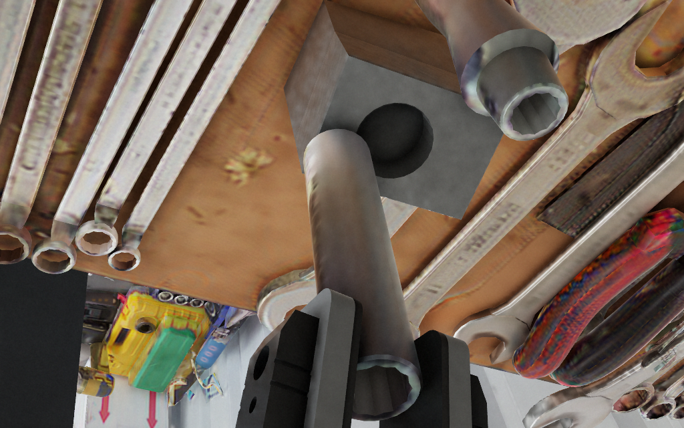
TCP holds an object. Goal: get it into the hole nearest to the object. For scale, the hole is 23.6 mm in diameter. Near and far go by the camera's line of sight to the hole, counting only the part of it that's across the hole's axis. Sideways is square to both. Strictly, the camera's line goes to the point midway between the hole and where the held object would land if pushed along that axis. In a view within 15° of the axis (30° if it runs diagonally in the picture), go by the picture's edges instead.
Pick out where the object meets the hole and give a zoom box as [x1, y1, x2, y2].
[210, 0, 540, 330]
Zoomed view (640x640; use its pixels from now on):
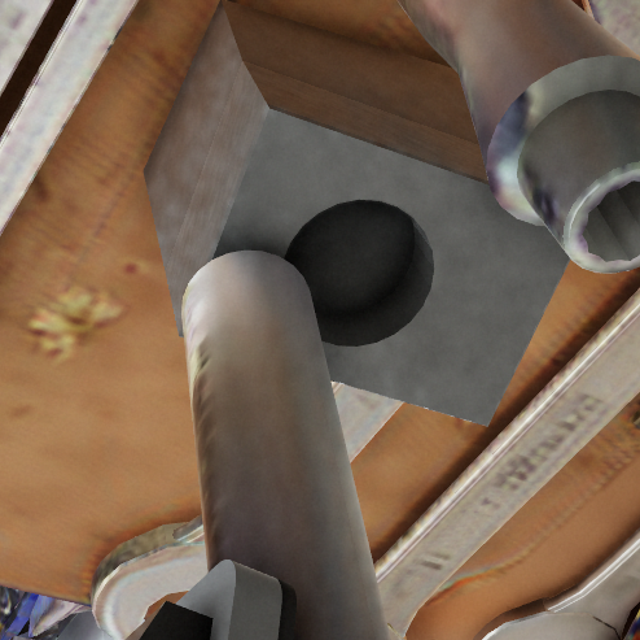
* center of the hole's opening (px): (357, 275)
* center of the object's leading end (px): (246, 308)
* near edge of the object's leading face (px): (220, 255)
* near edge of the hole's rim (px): (329, 207)
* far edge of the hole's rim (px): (384, 339)
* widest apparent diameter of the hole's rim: 158 px
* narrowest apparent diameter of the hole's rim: 142 px
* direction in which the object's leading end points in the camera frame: [-0.09, -0.56, 0.82]
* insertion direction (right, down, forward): [-0.14, -0.45, 0.88]
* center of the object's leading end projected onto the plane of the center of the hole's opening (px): (245, 304)
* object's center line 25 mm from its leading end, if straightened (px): (271, 380)
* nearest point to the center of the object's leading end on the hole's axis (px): (359, 278)

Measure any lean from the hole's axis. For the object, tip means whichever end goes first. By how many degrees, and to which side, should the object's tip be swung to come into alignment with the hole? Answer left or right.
5 degrees, left

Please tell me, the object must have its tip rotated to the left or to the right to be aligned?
To the left.
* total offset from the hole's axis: 17.6 mm
